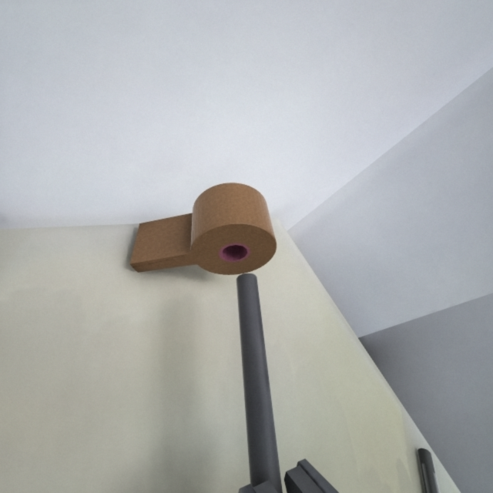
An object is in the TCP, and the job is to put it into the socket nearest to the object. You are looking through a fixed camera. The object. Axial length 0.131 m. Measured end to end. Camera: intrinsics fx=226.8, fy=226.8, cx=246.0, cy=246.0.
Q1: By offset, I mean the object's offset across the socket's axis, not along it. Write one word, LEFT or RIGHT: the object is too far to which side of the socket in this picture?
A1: RIGHT
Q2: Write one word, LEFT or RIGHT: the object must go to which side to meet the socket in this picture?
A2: LEFT
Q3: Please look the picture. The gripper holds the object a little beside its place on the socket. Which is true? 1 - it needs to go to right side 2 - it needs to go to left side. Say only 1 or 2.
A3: 2
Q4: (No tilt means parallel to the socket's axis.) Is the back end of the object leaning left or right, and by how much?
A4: Left, 1.6°
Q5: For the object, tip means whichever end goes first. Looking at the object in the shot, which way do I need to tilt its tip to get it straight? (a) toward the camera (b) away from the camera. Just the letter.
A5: b
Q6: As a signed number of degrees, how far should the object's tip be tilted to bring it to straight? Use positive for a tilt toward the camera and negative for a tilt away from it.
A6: -7.3°
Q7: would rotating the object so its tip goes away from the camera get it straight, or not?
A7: yes
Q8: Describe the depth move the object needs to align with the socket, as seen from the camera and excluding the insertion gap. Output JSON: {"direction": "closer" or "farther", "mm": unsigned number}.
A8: {"direction": "farther", "mm": 5.3}
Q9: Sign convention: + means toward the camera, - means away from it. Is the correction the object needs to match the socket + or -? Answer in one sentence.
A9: The correction is -.
